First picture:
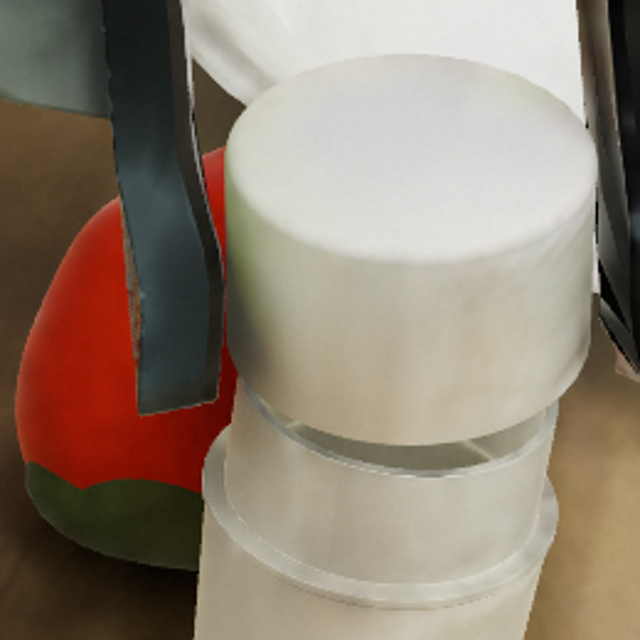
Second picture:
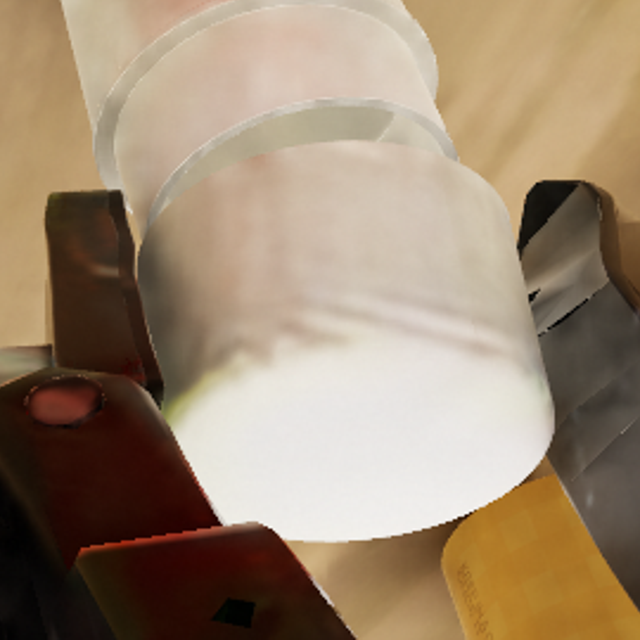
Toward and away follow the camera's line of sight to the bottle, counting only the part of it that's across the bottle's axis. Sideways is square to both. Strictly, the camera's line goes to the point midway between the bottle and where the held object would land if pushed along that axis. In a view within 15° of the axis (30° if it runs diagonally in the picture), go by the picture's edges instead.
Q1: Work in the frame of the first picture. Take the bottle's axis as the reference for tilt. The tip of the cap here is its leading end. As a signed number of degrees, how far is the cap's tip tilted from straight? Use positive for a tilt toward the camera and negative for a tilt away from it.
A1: -6°
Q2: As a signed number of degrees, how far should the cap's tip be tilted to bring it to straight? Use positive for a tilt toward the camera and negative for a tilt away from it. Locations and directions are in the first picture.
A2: +6°
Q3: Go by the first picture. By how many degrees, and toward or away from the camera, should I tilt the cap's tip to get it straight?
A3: 6 degrees, toward the camera.
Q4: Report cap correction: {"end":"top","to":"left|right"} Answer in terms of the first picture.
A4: {"end":"top","to":"right"}
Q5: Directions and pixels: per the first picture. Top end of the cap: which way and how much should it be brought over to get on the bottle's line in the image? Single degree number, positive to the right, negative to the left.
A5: 6°
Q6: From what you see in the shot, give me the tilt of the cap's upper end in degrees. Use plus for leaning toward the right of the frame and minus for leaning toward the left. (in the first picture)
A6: -6°
